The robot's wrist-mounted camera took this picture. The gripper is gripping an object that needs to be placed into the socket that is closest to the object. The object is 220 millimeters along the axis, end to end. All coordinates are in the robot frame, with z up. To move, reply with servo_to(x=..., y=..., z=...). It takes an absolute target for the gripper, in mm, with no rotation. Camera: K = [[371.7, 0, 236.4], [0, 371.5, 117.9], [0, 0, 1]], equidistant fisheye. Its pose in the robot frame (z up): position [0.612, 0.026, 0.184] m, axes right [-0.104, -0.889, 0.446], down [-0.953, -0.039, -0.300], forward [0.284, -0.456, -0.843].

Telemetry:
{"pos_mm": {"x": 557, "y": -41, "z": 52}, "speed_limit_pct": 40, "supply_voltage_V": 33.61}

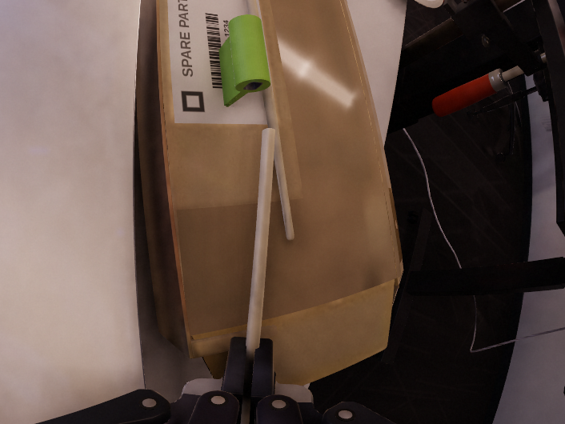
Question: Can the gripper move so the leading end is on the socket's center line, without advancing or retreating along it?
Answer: servo_to(x=557, y=-36, z=52)
